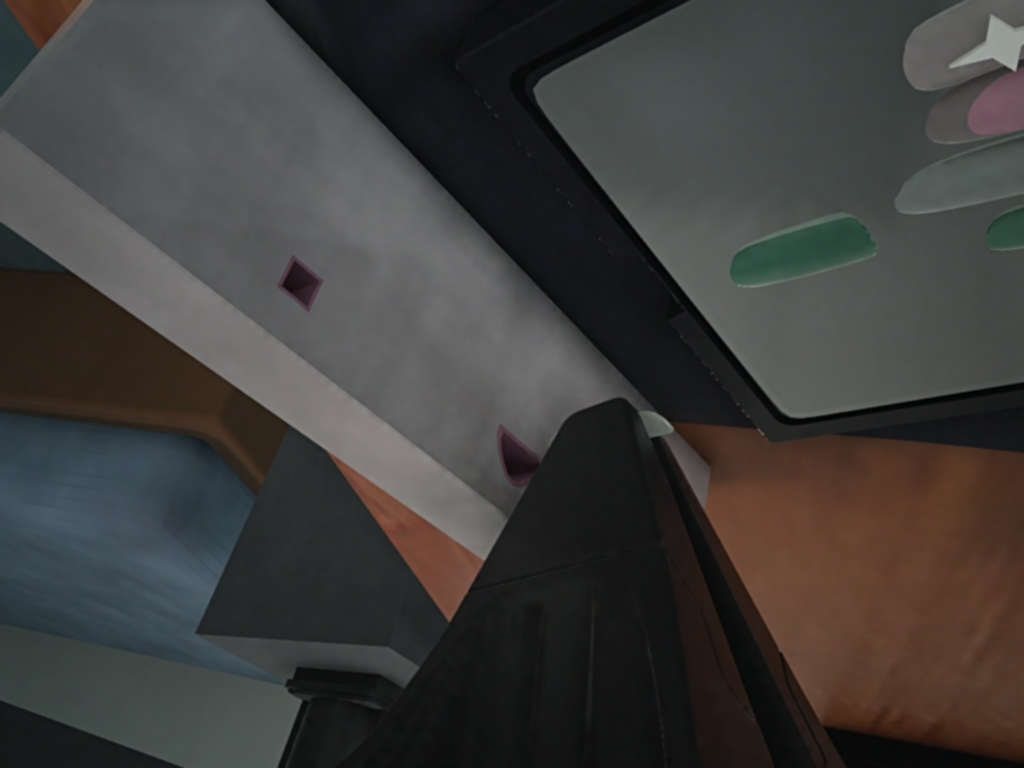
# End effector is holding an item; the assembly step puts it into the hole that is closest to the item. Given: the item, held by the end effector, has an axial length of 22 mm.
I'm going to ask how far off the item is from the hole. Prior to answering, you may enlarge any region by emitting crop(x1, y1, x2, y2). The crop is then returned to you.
crop(400, 240, 700, 540)
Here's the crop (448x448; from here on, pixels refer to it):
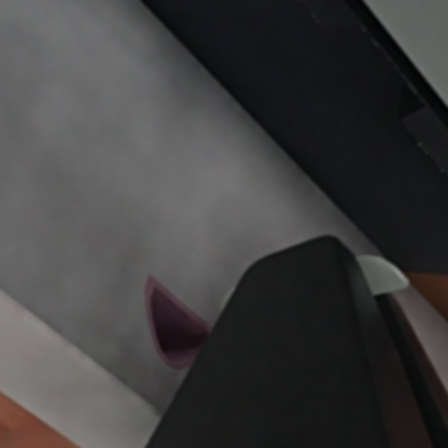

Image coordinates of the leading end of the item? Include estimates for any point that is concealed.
[225, 309]

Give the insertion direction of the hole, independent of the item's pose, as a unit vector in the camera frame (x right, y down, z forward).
[-0.76, 0.18, 0.62]

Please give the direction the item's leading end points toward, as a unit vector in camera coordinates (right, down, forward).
[-0.76, 0.19, 0.62]

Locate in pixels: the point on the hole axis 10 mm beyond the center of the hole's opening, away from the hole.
[247, 322]

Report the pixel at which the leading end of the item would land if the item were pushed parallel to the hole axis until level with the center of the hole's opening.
[172, 318]

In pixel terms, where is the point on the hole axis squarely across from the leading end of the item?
[228, 325]
